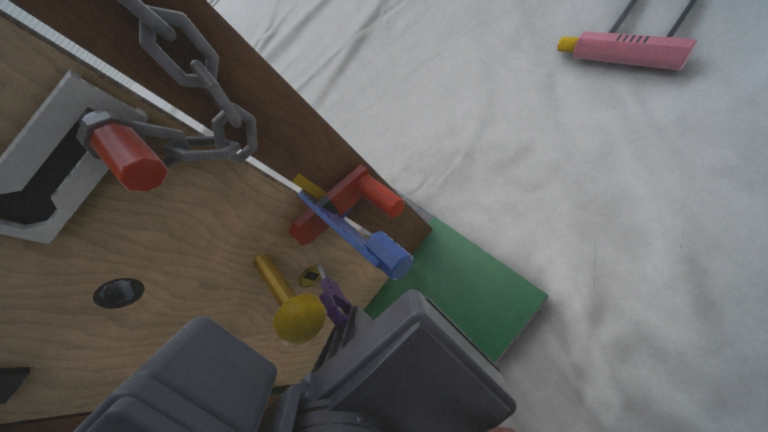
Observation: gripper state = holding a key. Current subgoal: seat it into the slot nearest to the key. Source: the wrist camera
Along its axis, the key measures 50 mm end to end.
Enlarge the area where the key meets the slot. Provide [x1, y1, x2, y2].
[250, 230, 350, 330]
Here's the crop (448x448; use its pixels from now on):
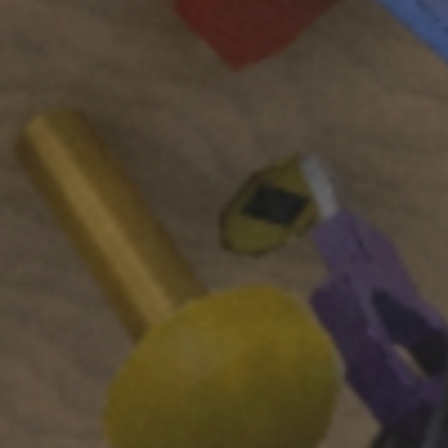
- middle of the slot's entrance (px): (276, 206)
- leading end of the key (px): (318, 162)
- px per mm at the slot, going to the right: 6.7
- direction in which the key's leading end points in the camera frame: [-0.47, -0.60, 0.65]
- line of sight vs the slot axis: 53.6°
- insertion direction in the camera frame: [-0.64, -0.51, 0.57]
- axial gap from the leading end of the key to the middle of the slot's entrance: 3 mm
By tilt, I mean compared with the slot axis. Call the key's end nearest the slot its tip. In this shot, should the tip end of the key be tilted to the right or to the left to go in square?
It should be tilted to the left.
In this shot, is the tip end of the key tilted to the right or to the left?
It's tilted to the right.
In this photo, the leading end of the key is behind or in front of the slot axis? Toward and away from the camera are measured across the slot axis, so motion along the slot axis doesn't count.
in front
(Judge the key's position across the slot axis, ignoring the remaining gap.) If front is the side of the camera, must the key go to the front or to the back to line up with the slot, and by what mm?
To the back, 6 mm.
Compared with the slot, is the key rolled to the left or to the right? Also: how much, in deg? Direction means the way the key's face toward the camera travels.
Hard to tell from this view: probably between 7.0° left and 24.0° right. A closer look or another angle would help.
